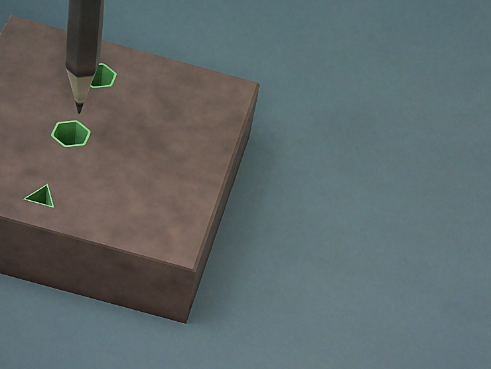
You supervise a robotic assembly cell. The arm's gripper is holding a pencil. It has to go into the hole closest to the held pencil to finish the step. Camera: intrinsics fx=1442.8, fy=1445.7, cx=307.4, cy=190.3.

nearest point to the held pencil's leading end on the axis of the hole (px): [72, 108]
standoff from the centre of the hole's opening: 7.8 mm
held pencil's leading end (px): [79, 112]

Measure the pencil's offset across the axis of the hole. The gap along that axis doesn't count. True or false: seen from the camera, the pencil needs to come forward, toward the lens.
False

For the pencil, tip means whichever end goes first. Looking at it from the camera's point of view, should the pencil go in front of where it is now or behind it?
behind
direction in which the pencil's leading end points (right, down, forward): [-0.16, 0.66, 0.73]

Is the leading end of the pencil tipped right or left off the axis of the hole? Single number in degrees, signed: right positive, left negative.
0

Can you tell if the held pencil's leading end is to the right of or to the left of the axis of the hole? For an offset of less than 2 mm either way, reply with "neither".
neither

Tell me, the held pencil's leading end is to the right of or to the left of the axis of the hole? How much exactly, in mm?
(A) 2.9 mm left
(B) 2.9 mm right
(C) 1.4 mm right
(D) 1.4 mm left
C
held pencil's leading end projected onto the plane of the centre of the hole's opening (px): [77, 137]
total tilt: 0 degrees
